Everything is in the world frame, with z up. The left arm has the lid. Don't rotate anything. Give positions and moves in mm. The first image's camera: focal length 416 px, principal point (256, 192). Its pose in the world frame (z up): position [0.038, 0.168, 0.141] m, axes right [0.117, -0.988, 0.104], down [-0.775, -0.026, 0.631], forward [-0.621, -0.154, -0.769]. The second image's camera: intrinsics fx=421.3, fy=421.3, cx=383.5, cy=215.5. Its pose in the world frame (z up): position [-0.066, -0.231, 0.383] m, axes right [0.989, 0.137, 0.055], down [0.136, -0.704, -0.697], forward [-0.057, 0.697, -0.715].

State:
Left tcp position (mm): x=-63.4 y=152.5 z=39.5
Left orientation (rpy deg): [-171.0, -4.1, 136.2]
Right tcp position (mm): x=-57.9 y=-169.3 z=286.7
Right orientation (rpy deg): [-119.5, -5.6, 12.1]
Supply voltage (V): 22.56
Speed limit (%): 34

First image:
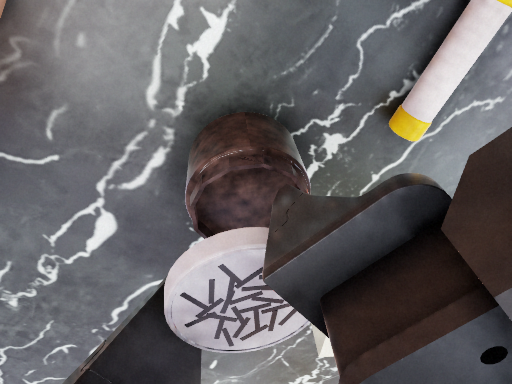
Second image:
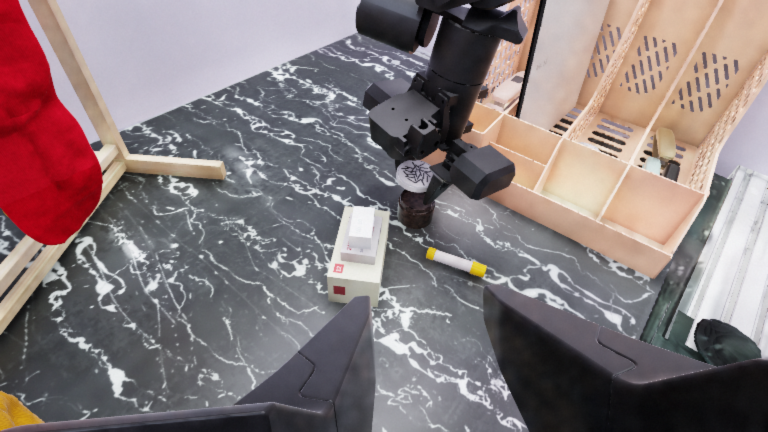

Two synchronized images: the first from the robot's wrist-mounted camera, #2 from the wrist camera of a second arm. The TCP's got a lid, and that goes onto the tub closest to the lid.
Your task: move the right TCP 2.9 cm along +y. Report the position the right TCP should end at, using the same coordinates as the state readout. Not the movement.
x=-57.9 y=-140.3 z=286.7
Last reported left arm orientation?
[-171.0, -4.1, 136.2]
